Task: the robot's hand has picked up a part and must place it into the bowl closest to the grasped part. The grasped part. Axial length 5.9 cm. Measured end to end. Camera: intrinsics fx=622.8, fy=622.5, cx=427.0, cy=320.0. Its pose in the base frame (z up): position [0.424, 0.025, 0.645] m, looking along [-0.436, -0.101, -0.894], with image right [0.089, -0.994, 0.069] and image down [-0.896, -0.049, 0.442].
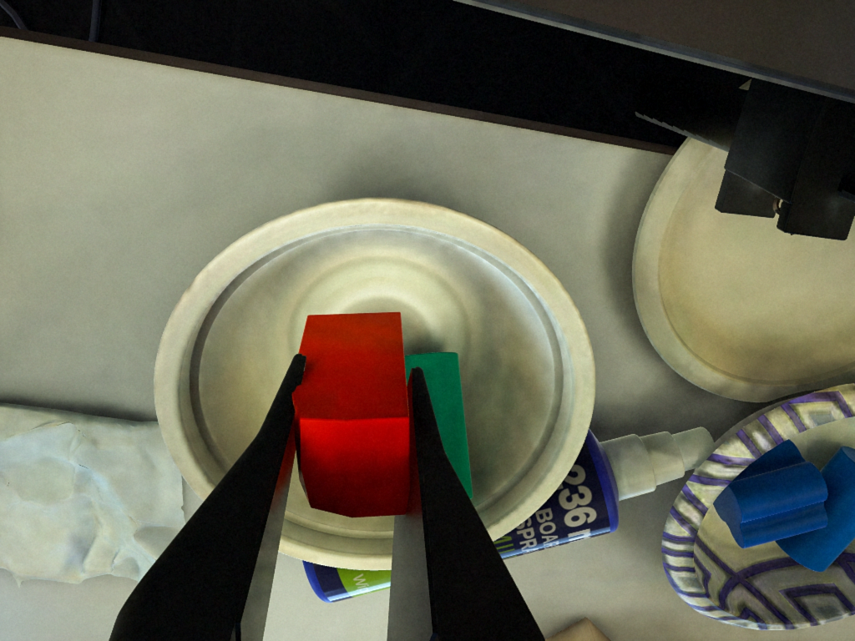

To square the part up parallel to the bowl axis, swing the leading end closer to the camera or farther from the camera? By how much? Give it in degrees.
1 degree closer
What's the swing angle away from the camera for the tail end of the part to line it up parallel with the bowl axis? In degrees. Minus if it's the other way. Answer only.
1
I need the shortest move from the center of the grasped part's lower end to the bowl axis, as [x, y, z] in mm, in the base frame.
[-28.8, -9.0, 0.0]
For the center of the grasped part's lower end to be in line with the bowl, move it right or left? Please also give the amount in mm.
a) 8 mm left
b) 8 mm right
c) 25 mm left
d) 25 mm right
b
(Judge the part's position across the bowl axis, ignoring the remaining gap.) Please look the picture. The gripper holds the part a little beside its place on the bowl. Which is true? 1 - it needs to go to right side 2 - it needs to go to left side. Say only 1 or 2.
1
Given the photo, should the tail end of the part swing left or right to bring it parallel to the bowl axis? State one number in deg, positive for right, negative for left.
0
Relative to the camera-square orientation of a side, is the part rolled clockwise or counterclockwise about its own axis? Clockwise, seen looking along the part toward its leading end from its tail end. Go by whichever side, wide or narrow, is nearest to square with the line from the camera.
counterclockwise
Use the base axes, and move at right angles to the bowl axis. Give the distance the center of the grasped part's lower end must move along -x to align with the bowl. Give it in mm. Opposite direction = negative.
29
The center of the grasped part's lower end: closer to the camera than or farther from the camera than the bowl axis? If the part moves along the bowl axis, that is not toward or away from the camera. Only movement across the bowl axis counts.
closer
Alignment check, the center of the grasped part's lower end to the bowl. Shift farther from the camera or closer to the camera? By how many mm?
29 mm farther
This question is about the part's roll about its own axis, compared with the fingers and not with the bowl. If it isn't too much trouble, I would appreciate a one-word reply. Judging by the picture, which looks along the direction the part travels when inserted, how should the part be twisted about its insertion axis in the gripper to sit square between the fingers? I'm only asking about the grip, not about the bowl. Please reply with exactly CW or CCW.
CW
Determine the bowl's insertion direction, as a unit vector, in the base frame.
[0.00, 0.00, -1.00]
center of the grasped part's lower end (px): (356, 353)
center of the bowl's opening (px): (379, 413)
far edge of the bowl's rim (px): (374, 555)
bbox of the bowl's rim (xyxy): [179, 225, 571, 553]
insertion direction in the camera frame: [-0.07, -0.44, 0.89]
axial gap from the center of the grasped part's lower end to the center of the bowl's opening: 9 mm
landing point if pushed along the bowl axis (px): (357, 340)
